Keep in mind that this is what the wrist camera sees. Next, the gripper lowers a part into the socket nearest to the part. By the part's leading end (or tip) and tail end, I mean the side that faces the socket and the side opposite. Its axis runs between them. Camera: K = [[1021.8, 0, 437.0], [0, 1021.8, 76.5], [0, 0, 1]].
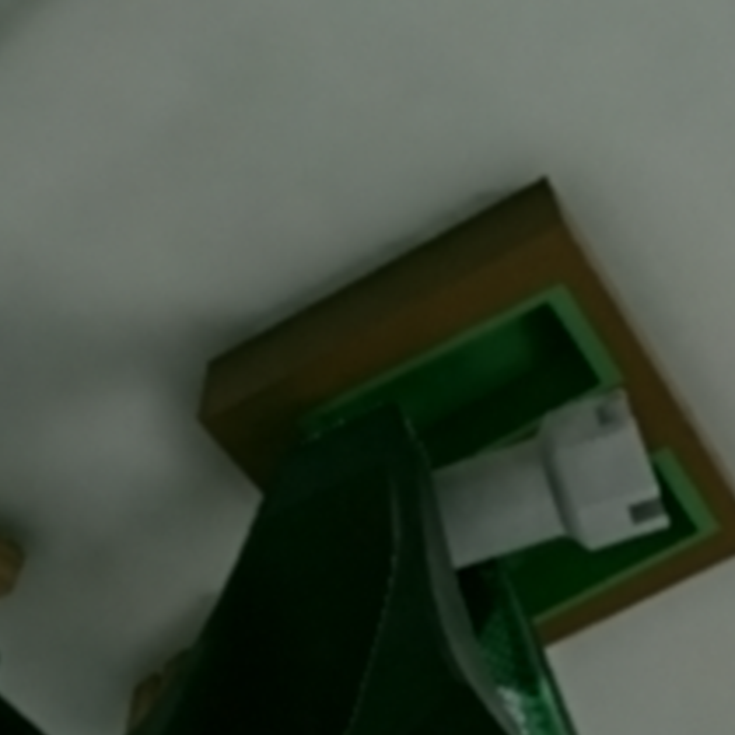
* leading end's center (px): (494, 447)
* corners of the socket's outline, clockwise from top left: (318, 417), (545, 296), (604, 387), (385, 500)
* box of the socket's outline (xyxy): [318, 296, 604, 500]
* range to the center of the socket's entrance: 19.2 cm
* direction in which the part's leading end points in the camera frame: [-0.09, -0.39, 0.92]
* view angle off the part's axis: 44 deg
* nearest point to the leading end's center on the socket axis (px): (472, 463)
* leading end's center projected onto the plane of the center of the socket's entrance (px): (483, 387)
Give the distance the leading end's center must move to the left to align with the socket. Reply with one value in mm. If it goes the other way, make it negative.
4
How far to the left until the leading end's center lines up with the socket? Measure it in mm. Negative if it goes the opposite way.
4
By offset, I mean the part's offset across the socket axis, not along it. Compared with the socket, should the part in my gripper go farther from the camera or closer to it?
It should go farther from the camera.
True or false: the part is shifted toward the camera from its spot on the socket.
True
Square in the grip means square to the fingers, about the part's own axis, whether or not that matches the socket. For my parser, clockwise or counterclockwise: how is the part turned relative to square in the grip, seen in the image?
clockwise
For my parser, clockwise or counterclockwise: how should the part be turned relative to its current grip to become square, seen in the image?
counterclockwise
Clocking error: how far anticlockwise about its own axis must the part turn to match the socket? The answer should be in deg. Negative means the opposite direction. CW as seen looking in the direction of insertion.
12
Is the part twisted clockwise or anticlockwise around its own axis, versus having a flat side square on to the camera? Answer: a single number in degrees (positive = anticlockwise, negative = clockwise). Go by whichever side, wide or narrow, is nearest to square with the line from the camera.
8
